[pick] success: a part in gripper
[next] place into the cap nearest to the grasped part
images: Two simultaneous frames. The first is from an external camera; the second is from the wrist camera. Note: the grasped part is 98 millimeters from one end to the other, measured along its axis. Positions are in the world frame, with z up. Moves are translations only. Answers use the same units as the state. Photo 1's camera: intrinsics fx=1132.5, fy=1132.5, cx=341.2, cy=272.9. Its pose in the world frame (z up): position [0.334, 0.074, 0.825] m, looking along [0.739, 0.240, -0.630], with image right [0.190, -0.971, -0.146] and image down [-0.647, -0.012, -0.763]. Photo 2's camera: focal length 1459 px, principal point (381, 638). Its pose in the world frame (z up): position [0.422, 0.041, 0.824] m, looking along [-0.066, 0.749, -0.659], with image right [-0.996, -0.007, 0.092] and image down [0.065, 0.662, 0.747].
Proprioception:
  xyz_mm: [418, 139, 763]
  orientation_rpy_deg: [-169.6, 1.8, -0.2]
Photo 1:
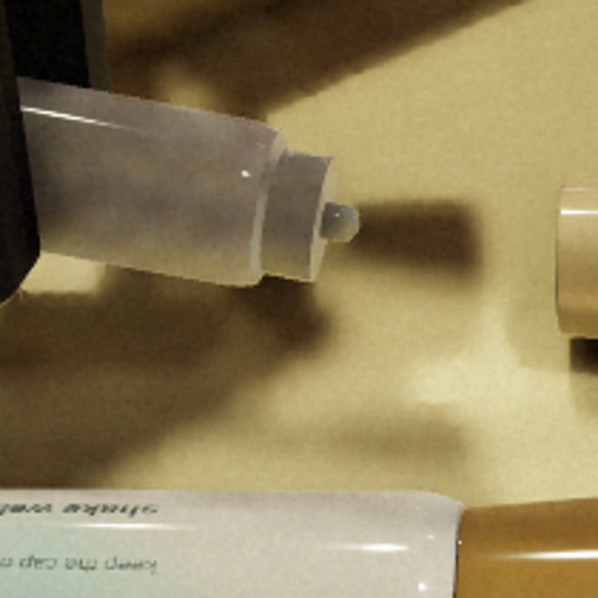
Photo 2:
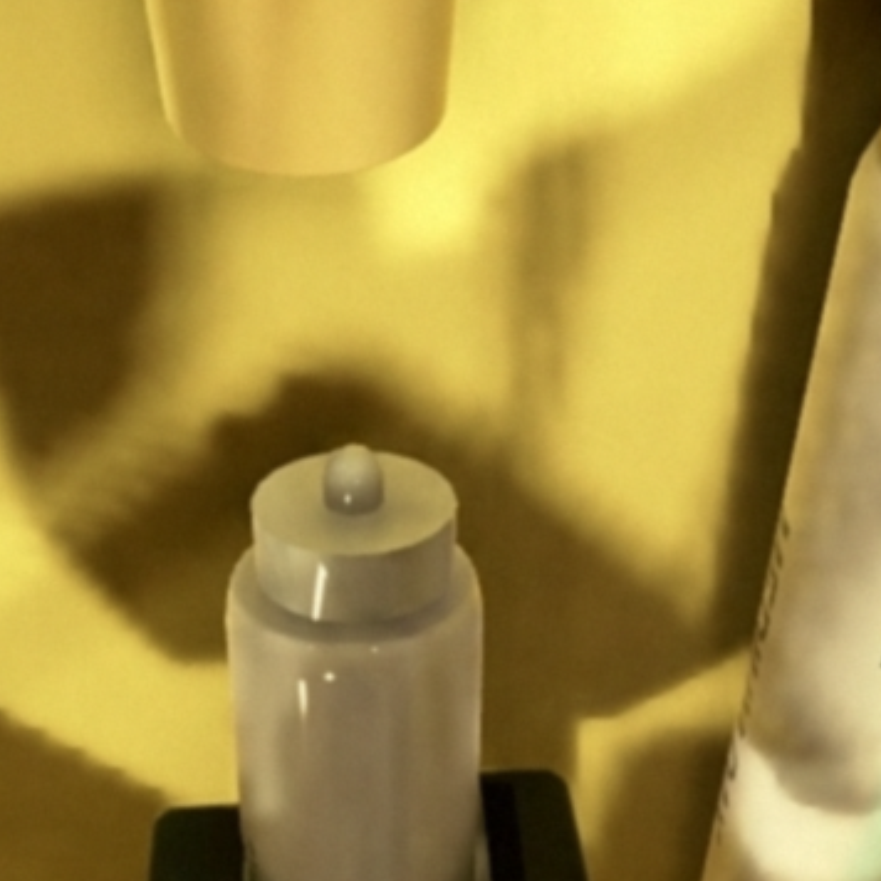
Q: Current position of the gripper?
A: [418, 139, 763]
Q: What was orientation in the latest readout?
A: [-169.6, 1.8, -0.2]
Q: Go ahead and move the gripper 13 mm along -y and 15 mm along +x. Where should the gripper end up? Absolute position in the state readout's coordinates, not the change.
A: [433, 126, 763]
